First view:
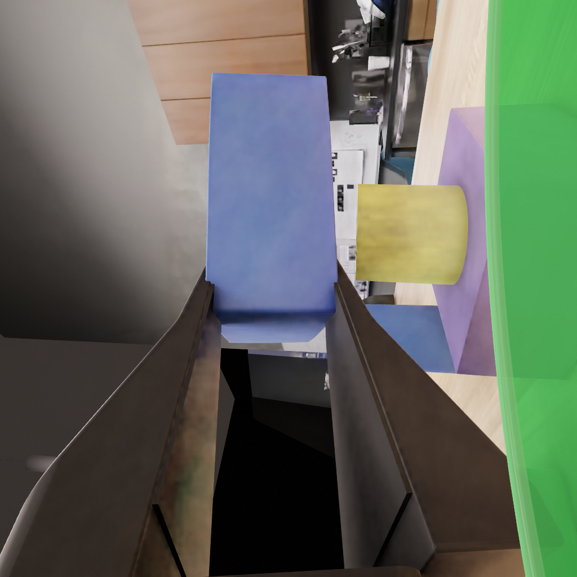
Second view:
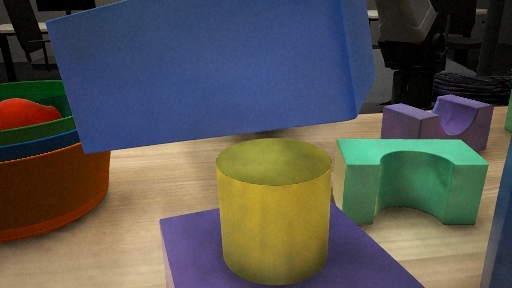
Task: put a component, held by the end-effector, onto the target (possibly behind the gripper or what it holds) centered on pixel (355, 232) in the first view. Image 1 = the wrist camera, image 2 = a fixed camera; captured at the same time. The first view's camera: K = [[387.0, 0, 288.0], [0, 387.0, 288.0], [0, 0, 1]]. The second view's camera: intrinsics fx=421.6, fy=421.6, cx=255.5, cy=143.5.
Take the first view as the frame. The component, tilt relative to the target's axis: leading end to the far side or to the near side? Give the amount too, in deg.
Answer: 13 degrees to the far side
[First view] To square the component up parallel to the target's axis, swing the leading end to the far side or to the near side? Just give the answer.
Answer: Near side
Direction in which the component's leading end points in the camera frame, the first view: [1.00, -0.01, 0.07]
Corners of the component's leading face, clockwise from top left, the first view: (327, 72), (341, 313), (309, 343), (303, 190)
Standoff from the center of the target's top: 0.0151 m
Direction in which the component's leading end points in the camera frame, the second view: [0.19, 0.96, 0.22]
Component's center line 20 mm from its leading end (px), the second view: (239, 48)
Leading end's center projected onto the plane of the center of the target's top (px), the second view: (252, 152)
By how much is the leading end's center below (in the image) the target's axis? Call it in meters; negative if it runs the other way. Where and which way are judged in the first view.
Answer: -0.0001
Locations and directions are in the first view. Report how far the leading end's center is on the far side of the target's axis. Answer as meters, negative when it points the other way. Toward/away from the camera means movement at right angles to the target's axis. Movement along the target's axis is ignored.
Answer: -0.0090
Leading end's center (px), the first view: (316, 232)
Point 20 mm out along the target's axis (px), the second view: (273, 99)
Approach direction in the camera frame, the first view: [0.99, 0.02, -0.16]
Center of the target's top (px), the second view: (273, 158)
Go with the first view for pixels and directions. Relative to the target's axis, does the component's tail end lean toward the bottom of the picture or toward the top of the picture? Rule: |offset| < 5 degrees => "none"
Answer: none
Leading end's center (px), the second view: (251, 109)
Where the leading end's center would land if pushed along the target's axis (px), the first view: (356, 232)
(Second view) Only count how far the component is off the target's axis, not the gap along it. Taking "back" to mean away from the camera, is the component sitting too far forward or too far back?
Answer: too far back
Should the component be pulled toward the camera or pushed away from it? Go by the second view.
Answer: pulled
